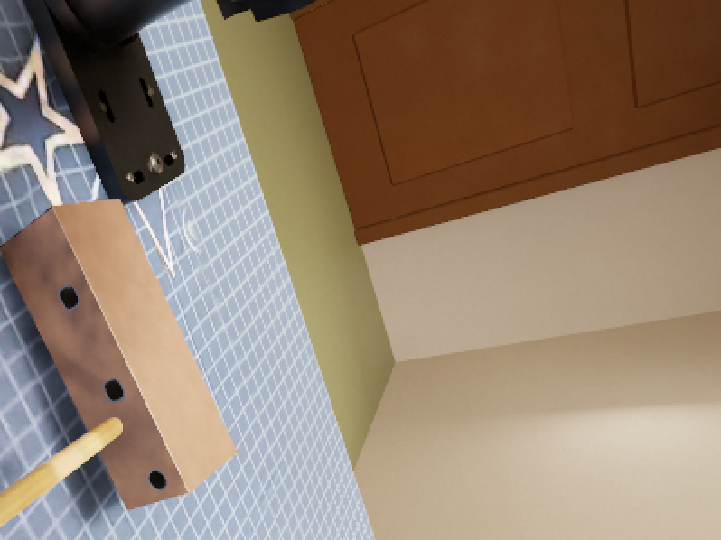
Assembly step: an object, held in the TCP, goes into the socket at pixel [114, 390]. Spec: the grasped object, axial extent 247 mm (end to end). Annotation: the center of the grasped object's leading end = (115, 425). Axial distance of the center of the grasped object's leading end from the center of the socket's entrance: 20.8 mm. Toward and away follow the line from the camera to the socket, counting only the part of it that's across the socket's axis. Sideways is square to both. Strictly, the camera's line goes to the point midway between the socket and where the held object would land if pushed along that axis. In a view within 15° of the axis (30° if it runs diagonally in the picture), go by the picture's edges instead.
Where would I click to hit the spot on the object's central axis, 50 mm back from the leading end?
(53, 470)

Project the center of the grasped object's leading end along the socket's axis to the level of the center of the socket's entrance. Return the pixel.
(147, 406)

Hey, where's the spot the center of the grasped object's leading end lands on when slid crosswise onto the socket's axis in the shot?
(81, 407)

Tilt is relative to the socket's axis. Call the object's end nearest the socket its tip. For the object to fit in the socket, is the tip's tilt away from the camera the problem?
Yes

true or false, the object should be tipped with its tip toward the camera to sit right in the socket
true

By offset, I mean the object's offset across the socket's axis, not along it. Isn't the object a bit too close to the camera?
Yes

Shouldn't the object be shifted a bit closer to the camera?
No

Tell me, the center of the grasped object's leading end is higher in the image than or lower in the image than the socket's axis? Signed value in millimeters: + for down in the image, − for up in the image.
+12

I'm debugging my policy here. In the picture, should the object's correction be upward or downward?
Upward
